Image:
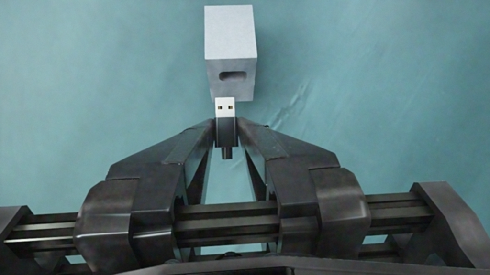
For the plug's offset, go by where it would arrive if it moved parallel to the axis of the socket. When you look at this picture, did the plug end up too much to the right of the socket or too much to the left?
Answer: left
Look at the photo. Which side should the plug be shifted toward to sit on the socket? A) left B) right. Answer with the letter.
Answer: B
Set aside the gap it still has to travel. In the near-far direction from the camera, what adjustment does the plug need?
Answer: Move it nearer the camera.
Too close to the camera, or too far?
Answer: Too far.
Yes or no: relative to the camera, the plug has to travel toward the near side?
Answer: Yes
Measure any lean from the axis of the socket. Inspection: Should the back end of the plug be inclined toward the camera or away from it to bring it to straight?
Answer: The back end should be inclined 19° toward the camera.
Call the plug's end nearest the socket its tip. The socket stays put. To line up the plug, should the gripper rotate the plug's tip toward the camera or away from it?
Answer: Rotate the tip 19° away from the camera.
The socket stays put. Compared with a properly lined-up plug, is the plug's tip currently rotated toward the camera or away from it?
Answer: The tip is rotated 19° toward the camera.
